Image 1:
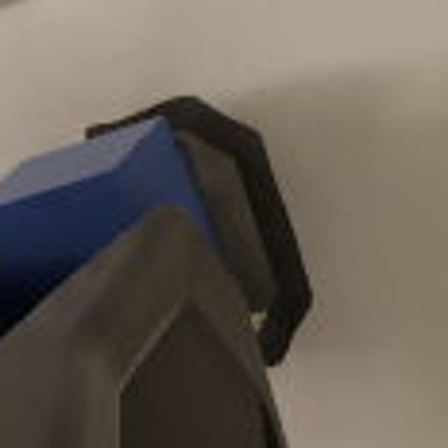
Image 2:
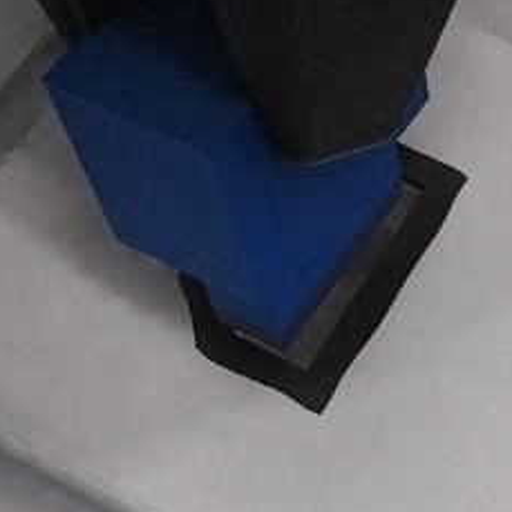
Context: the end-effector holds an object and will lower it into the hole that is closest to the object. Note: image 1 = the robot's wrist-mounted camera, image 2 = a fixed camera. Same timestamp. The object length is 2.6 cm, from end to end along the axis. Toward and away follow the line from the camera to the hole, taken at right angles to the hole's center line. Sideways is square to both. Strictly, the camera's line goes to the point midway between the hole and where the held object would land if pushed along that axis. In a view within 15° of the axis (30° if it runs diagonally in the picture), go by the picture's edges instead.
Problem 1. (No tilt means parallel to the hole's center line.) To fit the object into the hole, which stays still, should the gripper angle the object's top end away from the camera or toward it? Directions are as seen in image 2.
Angle the top end 11 degrees toward the camera.

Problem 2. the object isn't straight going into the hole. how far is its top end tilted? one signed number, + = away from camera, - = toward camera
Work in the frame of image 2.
+11°

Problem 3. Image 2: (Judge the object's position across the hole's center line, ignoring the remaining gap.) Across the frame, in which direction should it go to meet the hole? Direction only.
right

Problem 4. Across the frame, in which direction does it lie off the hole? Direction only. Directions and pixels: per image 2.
left

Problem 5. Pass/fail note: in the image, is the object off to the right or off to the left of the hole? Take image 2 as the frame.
Off to the left

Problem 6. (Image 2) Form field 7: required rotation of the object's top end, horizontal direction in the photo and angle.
Right, 2°

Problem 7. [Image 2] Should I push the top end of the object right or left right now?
Right

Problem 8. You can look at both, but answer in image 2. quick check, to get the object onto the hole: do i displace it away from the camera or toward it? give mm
away from the camera, 2 mm

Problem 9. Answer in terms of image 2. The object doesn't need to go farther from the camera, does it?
Yes, it does.
